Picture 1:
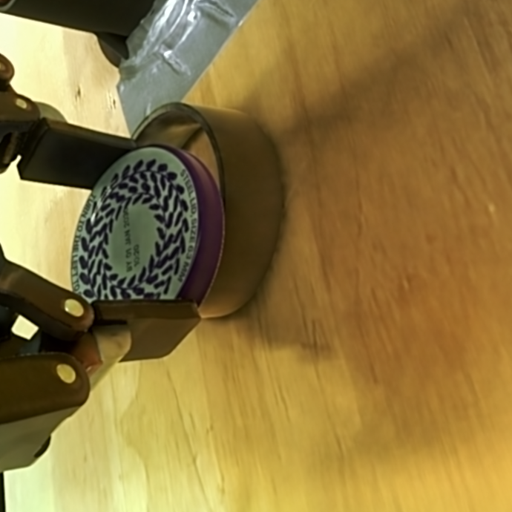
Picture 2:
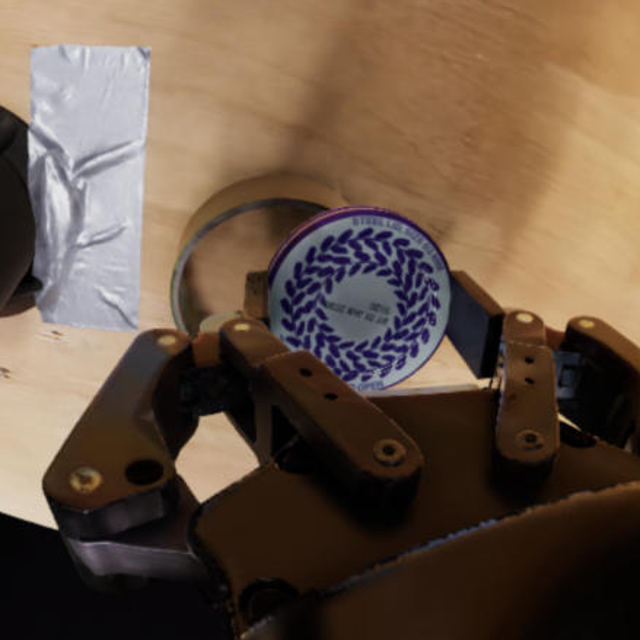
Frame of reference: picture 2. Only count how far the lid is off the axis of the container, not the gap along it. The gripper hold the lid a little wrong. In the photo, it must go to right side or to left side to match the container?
Left side
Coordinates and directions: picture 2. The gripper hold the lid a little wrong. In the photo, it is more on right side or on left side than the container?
Right side
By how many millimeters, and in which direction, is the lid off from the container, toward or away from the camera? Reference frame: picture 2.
4.1 mm toward the camera
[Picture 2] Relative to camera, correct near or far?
Far
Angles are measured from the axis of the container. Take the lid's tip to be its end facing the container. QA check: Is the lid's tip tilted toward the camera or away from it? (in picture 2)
The tip is tilted 12° away from the camera.
